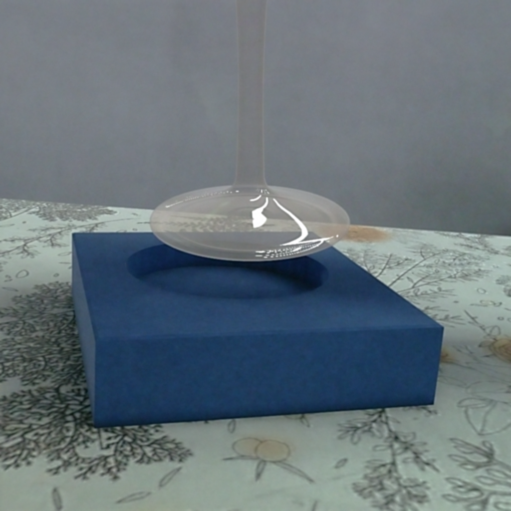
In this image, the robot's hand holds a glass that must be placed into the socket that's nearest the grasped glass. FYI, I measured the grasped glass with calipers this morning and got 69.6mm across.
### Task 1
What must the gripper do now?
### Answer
Tilt the glass's top 3° to the right and 8° further from the camera, pivoting on its bottom. Shift the glass 6.8 mm to the left and 5.6 mm nearer to the camera. Then guide it straight in.
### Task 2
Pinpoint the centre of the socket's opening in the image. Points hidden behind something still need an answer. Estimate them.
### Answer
(227, 266)
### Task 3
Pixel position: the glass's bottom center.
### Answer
(249, 222)
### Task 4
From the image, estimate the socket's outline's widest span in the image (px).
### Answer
203
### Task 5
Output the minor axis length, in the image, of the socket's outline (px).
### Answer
57
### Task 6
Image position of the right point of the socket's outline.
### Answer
(328, 272)
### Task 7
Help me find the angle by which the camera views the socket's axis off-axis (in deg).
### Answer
74
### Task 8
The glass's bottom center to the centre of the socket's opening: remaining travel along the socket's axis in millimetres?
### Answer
14.6 mm
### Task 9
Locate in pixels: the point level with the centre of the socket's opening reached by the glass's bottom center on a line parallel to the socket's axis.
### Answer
(247, 263)
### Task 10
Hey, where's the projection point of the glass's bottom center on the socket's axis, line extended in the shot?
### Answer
(230, 225)
